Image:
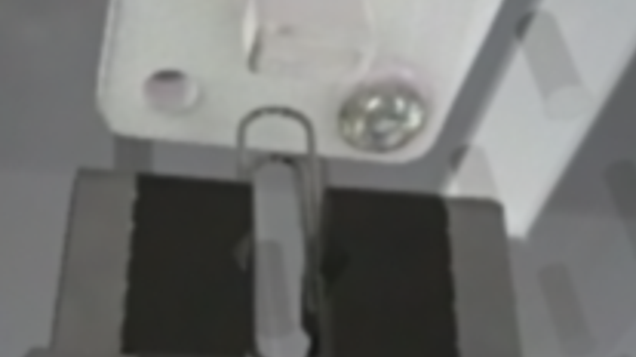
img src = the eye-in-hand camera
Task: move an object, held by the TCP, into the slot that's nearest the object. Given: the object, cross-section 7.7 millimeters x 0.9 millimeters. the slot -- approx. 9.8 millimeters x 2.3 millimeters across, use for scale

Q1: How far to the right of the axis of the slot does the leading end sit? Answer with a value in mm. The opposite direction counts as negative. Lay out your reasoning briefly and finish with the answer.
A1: Leading end at (275, 107), slot at (312, 54)
Gap along the axis ≈ 2.7 mm
Pushed straight in, it lands at (272, 90)
Its miss has a component of 44.7 px to the left
Scale that way ≈ 9.85 px/mm
Offset = 44.7 / 9.85 = 4.5 mm
Final answer: -4.5
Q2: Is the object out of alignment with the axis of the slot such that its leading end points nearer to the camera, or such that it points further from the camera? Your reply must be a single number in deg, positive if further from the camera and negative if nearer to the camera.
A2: +8
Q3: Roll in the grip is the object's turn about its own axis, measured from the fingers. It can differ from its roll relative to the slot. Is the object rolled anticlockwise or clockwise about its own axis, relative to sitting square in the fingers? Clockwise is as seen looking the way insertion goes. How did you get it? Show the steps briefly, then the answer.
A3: Across its leading end, its midline runs from (246, 107) to (303, 107)
Square in the fingers, that would run from (246, 105) to (303, 110)
So it's rolled about 6° anticlockwise
Final answer: anticlockwise
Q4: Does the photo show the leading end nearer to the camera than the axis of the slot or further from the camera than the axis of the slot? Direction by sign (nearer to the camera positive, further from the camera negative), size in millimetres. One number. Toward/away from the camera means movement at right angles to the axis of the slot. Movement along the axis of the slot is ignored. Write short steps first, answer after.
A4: Leading end at (275, 107), slot at (312, 54)
Gap along the axis ≈ 2.7 mm
Pushed straight in, it lands at (272, 90)
Its miss has a component of 27.9 px further from the camera
Scale that way ≈ 7.32 px/mm
Offset = 27.9 / 7.32 = 3.8 mm
Final answer: -3.8
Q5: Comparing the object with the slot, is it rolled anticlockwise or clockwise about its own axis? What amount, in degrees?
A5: anticlockwise, 12 deg
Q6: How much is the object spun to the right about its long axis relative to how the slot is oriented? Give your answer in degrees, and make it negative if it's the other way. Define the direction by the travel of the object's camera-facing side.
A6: -12
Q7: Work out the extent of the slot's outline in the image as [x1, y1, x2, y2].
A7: [262, 40, 361, 68]
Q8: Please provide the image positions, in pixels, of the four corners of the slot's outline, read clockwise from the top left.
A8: (268, 40), (361, 51), (355, 68), (262, 58)
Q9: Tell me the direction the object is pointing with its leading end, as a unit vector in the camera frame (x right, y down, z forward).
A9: [0.02, -0.64, 0.77]
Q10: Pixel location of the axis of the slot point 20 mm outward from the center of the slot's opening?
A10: (340, 204)
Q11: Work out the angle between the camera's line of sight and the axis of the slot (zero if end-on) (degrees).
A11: 41 deg
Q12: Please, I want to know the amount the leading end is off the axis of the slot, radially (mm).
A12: 5.9 mm
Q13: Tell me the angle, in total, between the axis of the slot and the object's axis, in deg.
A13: 8 deg
